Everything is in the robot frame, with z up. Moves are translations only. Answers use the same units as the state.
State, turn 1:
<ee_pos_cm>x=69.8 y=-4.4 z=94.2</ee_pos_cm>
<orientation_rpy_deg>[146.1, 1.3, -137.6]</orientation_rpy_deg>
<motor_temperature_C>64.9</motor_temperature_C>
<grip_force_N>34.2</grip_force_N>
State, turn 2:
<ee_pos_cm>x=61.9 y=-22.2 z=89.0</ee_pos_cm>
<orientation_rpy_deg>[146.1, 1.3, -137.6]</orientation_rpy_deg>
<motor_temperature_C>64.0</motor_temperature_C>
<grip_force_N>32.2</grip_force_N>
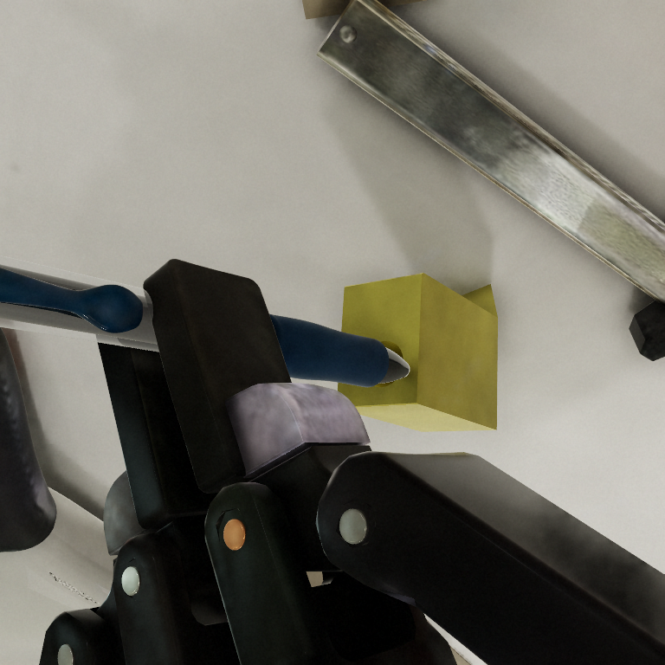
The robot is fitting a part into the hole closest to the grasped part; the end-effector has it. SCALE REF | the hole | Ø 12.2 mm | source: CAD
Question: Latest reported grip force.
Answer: 32.2 N
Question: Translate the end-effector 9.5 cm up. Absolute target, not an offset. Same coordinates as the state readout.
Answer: x=61.9 y=-22.2 z=98.5
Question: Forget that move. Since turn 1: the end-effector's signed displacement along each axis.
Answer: x=-7.9 y=-17.8 z=-5.2
